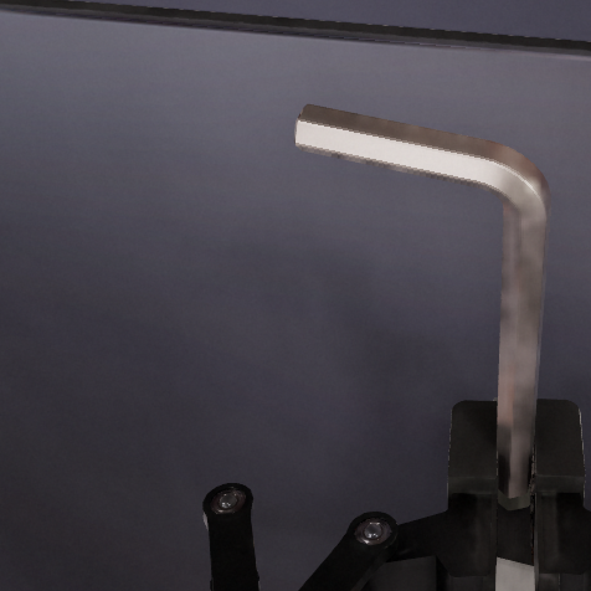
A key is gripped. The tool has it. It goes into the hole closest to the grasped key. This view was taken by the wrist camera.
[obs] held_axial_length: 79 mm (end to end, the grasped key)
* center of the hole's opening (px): (513, 493)
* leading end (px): (513, 481)
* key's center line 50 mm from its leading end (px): (522, 304)

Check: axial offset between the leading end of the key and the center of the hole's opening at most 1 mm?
no
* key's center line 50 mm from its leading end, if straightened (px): (520, 241)
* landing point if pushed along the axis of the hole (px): (512, 519)

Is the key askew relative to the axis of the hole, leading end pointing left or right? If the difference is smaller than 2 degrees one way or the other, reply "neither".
neither

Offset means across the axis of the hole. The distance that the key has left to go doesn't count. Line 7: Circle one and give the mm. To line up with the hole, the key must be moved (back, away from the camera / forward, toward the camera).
Back, away from the camera, 5 mm

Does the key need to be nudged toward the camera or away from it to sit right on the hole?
Away from it

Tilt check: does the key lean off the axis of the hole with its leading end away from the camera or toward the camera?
away

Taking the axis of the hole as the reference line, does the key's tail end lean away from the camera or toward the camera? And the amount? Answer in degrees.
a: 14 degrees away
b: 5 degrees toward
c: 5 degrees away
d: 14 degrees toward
d
